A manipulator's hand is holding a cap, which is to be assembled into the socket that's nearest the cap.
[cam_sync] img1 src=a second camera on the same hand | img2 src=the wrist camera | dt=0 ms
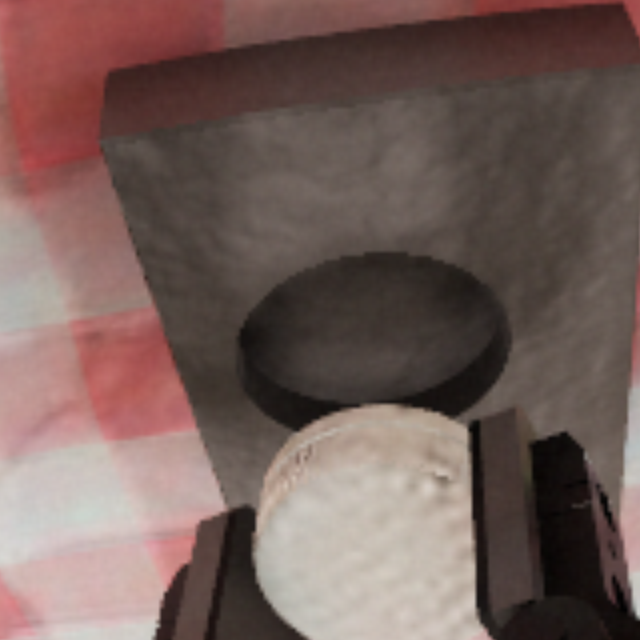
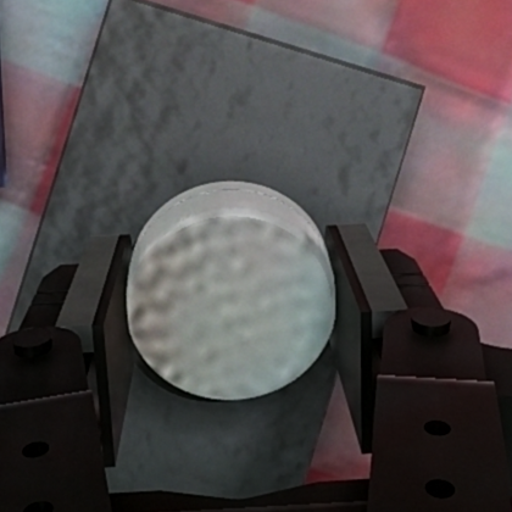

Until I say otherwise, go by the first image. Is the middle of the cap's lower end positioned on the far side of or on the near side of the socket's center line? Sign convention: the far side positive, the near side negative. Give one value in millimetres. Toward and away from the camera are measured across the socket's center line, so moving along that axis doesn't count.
+9.7

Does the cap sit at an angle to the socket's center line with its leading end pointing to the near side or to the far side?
far side

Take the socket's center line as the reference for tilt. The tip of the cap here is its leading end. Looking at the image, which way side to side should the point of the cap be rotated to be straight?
Left
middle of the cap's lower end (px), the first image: (389, 507)
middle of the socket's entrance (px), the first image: (374, 355)
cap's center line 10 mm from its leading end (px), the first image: (386, 556)
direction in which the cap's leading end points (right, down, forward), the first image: [0.01, -0.66, 0.76]
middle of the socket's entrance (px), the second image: (213, 302)
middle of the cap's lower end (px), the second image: (230, 274)
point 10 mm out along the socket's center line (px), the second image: (211, 313)
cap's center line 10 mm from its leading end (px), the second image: (231, 300)
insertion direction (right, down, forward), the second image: [-0.01, 0.01, 1.00]
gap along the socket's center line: 20.1 mm
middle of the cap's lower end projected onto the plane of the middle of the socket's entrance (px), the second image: (231, 257)
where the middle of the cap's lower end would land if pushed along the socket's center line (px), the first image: (376, 398)
